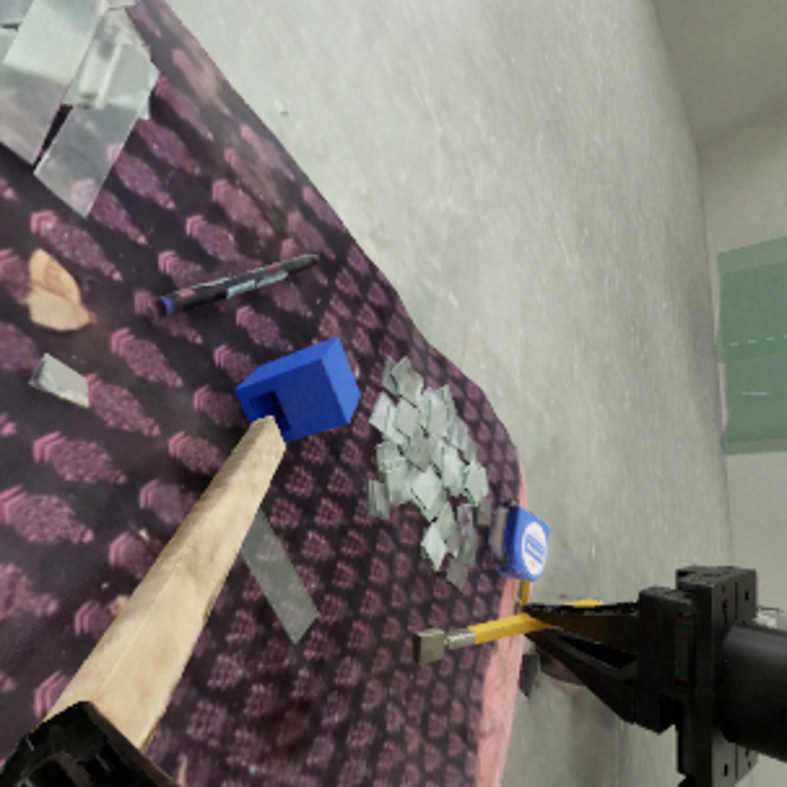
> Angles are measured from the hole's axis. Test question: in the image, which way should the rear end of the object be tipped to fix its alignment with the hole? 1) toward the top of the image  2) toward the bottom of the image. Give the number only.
2

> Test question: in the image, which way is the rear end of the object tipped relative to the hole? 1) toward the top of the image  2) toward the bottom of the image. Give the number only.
1

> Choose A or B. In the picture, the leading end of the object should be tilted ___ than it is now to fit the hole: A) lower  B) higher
B

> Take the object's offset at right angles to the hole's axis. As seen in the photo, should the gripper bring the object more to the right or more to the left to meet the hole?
It should bring it more to the left.

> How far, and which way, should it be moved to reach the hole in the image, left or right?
5.8 mm left

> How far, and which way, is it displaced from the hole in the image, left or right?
5.8 mm right

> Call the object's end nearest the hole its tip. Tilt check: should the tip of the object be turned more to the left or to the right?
right

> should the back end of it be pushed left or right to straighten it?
left

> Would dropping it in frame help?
No
